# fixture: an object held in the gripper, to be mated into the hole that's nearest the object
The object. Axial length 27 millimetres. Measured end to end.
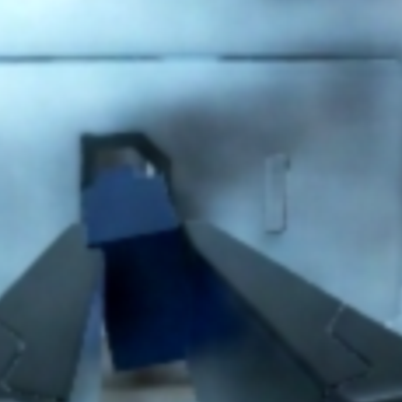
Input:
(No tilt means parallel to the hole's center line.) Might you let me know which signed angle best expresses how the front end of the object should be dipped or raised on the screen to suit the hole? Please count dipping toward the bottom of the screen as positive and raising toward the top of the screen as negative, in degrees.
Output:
+13°
